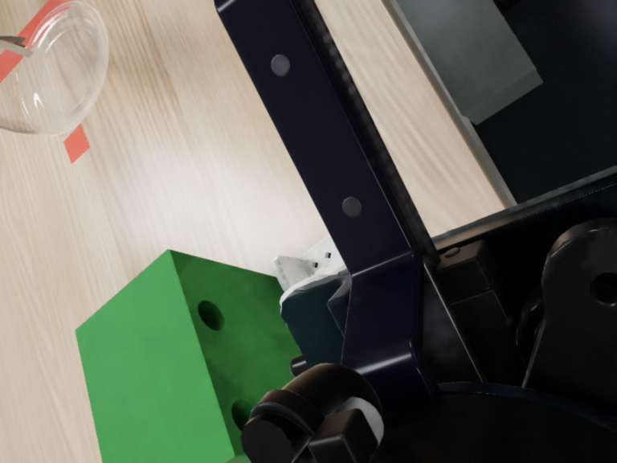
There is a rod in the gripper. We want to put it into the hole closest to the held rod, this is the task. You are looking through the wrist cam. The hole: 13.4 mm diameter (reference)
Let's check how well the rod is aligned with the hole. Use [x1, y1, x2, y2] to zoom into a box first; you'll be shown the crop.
[180, 310, 330, 460]
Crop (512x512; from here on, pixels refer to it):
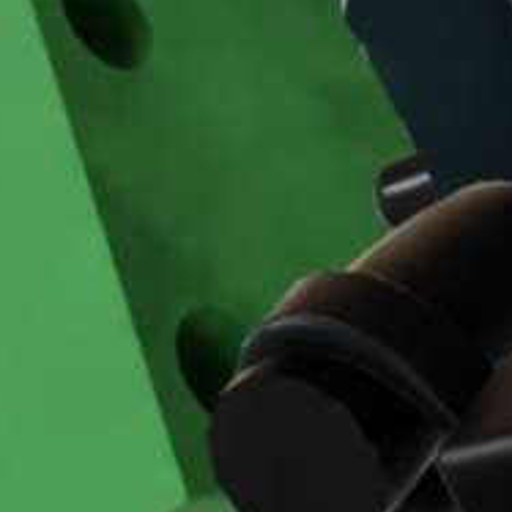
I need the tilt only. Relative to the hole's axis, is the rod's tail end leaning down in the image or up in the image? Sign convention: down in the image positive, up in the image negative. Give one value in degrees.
13
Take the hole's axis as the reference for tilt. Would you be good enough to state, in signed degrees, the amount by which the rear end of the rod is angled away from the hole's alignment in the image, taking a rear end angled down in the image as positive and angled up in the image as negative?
+13°
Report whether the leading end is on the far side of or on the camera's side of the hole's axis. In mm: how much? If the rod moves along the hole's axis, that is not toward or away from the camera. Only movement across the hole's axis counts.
Camera's side, 1.9 mm
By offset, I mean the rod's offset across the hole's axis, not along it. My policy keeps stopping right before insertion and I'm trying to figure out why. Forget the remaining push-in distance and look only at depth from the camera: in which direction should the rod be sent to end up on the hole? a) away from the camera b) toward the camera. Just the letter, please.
a
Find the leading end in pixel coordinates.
[384, 203]
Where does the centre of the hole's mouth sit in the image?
[224, 367]
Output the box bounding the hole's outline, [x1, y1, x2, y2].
[175, 305, 272, 430]
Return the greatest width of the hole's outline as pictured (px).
135 px
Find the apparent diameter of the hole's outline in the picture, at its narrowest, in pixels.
81 px
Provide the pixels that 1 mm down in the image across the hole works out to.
10.1
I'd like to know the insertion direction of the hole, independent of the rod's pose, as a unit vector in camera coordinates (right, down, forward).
[-0.73, 0.57, 0.38]
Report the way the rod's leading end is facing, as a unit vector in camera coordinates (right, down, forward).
[-0.83, 0.37, 0.43]
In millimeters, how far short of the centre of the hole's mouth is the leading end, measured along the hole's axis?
27.1 mm
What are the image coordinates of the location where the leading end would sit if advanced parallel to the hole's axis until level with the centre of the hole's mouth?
[191, 334]
